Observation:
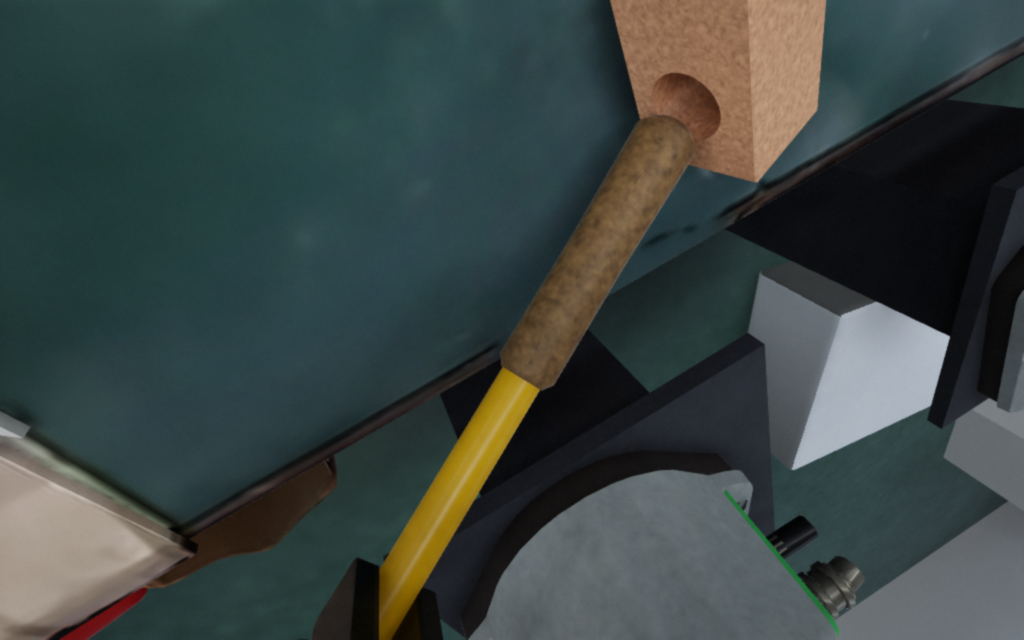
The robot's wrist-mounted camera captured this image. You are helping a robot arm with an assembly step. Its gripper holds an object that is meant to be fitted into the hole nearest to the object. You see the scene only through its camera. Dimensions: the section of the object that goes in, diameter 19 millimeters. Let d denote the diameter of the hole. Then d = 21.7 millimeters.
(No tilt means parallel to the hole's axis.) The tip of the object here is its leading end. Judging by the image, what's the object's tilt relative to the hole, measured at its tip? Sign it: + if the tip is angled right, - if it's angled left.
-10.3°
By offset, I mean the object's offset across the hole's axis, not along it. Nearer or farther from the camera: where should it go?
nearer
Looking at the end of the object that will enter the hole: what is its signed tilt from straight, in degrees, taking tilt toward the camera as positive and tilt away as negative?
3.5°
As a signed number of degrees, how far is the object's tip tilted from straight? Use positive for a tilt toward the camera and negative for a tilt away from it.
+3.5°
